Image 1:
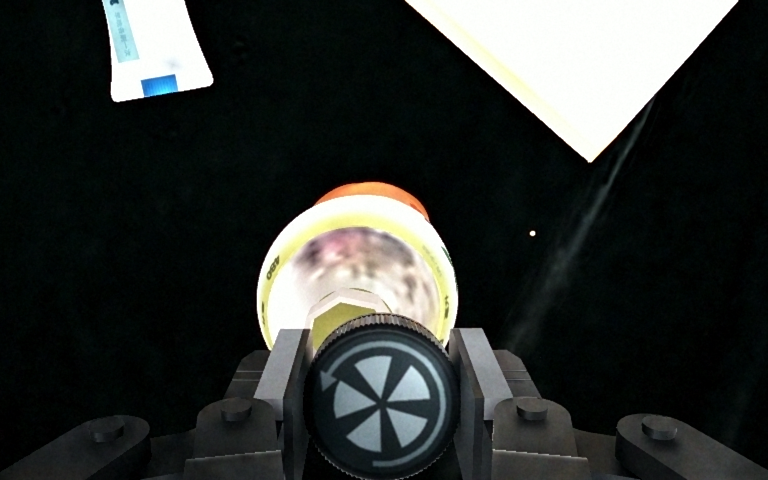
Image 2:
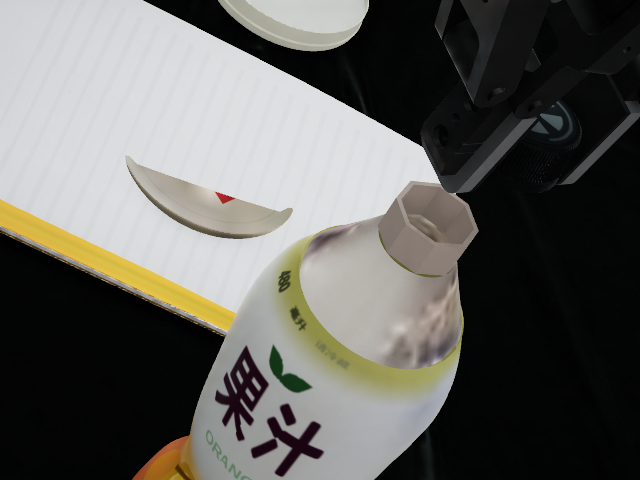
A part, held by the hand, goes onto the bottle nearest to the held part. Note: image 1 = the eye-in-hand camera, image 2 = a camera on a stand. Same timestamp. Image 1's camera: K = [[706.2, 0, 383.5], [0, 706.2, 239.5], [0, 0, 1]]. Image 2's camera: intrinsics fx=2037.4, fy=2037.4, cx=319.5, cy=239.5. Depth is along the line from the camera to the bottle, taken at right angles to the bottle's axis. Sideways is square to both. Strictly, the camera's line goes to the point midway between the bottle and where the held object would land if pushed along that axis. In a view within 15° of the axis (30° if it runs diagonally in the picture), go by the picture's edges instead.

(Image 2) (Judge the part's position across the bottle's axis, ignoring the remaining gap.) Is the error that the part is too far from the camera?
Yes

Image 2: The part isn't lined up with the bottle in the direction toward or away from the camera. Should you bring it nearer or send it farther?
Nearer

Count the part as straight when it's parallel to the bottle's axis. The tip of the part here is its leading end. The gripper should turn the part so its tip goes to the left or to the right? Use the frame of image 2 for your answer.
So the tip goes to the left.

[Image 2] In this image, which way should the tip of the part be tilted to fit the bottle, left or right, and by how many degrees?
Left, 4 degrees

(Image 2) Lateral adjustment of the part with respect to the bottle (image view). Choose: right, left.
Left

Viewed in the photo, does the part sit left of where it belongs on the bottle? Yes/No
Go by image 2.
No

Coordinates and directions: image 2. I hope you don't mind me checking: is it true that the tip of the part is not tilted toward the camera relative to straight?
No
